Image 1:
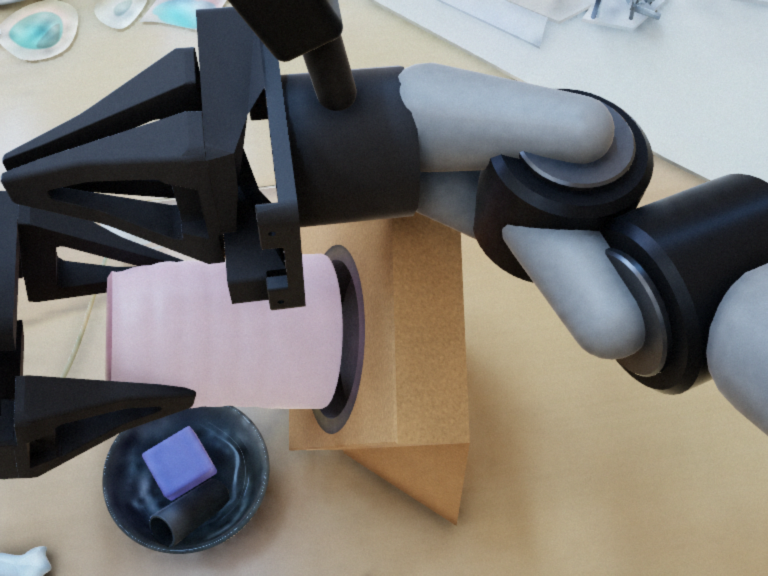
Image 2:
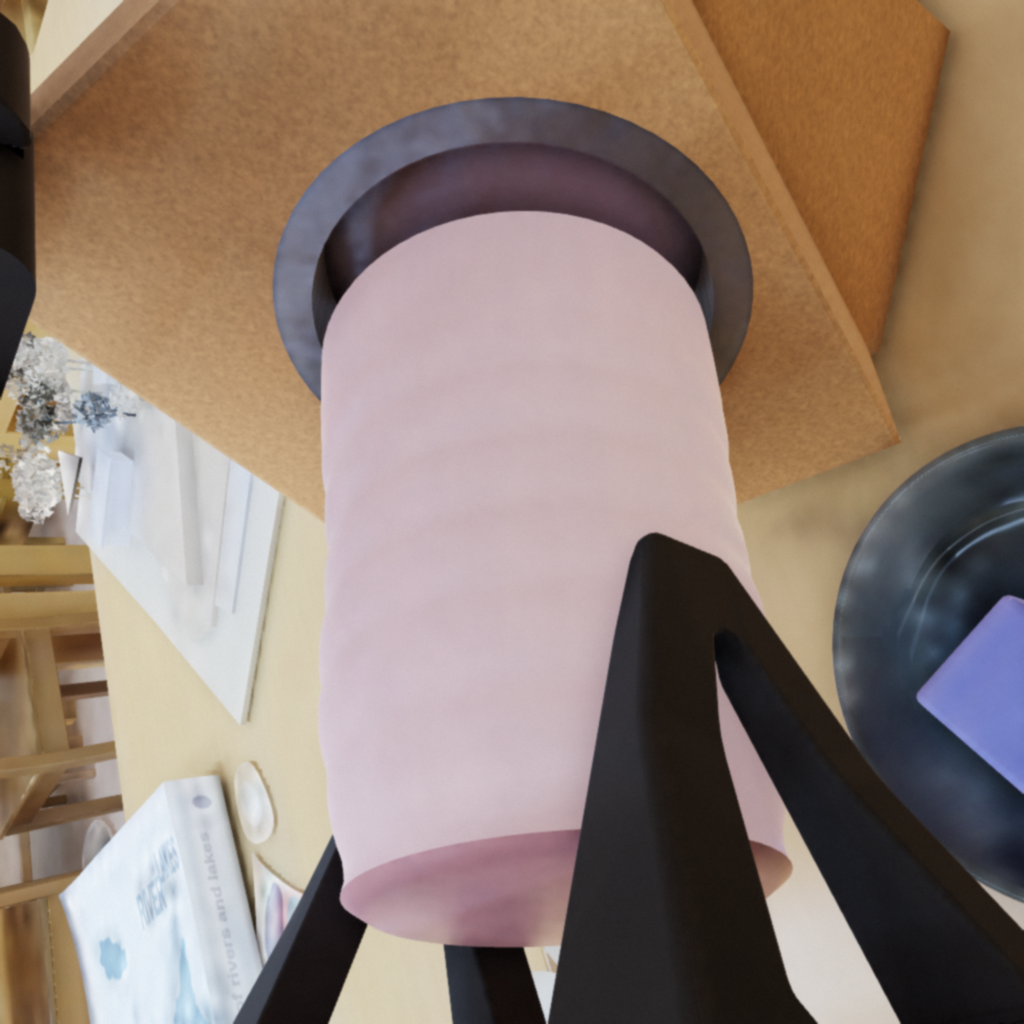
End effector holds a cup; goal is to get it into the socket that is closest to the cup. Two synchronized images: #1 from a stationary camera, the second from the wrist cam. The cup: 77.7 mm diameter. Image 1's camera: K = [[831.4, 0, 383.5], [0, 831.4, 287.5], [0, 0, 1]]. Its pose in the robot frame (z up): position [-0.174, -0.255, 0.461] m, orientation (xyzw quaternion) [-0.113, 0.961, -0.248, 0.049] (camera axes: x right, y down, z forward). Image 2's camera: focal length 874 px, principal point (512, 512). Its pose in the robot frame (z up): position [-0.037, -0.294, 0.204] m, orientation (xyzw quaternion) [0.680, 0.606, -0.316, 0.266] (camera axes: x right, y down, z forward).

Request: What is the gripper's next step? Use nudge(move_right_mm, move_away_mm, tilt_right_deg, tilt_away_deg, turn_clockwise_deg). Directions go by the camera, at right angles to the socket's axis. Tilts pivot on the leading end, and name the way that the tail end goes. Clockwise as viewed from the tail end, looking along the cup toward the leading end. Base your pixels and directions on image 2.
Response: nudge(-0.6, -9.5, -3, -2, 0)

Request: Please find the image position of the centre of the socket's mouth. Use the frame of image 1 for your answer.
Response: (331, 338)

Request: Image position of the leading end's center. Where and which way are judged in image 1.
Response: (321, 330)

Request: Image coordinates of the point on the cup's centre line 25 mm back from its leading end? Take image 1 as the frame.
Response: (272, 330)

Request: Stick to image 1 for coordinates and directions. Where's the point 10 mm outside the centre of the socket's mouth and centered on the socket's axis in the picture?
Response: (312, 337)

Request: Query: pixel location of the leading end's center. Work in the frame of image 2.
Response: (515, 372)

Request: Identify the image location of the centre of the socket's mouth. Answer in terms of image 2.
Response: (512, 328)

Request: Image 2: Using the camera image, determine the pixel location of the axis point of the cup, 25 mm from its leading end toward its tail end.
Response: (522, 466)

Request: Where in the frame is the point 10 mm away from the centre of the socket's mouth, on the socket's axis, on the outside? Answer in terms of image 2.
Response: (512, 363)

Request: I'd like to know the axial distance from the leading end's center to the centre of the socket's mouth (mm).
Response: 2.4

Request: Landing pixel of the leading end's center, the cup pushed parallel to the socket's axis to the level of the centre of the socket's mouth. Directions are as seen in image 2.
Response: (515, 364)

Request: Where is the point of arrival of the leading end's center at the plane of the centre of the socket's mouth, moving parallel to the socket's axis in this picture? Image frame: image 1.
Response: (326, 331)

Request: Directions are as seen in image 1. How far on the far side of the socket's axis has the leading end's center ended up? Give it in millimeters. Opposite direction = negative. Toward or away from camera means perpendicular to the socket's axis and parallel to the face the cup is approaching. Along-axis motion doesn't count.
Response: 8.8
